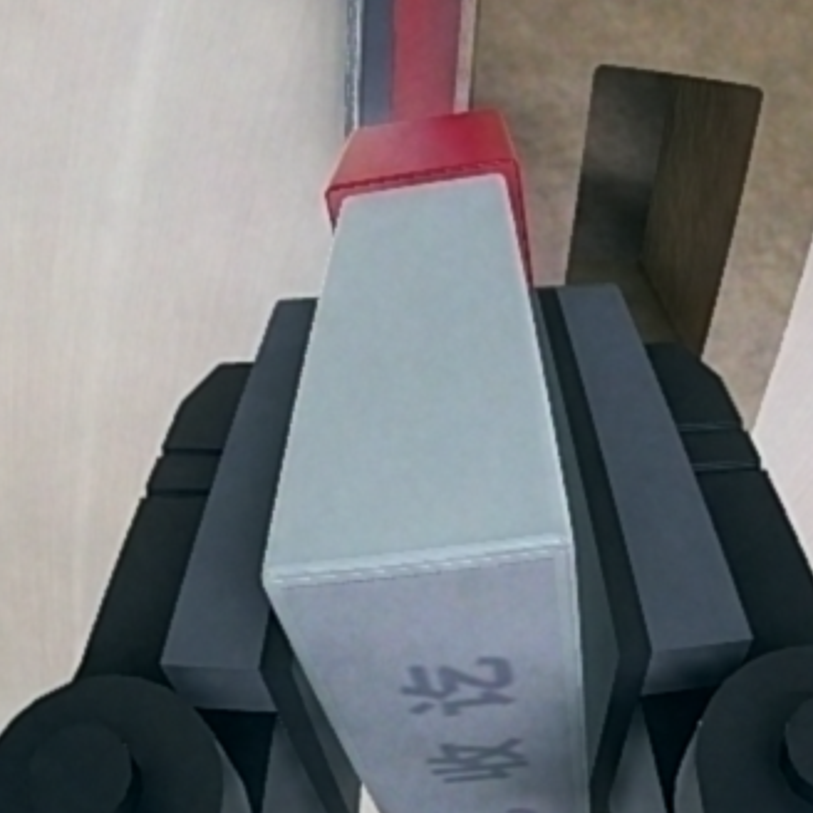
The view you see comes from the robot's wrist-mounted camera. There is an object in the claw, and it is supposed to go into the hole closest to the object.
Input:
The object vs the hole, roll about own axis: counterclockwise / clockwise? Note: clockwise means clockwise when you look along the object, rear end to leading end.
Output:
counterclockwise

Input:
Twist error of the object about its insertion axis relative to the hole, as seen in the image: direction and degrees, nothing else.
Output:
counterclockwise 12.3°

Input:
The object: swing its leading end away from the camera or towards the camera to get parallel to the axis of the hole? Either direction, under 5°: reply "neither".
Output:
neither

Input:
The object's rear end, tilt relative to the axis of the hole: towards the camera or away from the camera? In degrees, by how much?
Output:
towards, 1.3°

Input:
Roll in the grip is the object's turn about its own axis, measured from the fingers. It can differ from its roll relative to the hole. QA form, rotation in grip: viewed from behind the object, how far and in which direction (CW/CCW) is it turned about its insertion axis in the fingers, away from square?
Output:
6.3° CCW

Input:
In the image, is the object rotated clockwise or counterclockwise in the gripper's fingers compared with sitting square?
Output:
counterclockwise

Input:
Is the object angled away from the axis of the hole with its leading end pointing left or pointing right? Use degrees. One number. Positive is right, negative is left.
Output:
-0.7

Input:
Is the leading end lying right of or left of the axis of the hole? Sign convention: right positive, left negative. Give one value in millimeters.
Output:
-25.7

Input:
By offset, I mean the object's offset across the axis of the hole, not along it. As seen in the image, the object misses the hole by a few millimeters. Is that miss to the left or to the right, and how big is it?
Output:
To the left, 25.7 mm

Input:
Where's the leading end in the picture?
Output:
(449, 267)

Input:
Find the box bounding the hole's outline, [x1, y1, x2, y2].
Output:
[550, 63, 764, 377]

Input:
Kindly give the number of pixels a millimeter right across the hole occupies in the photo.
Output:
7.7

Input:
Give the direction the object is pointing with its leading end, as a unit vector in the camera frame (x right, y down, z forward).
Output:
[-0.03, -0.55, 0.84]

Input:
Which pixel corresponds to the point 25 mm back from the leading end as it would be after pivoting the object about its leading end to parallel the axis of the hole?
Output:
(452, 381)

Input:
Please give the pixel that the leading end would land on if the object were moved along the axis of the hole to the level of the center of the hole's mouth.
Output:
(449, 257)
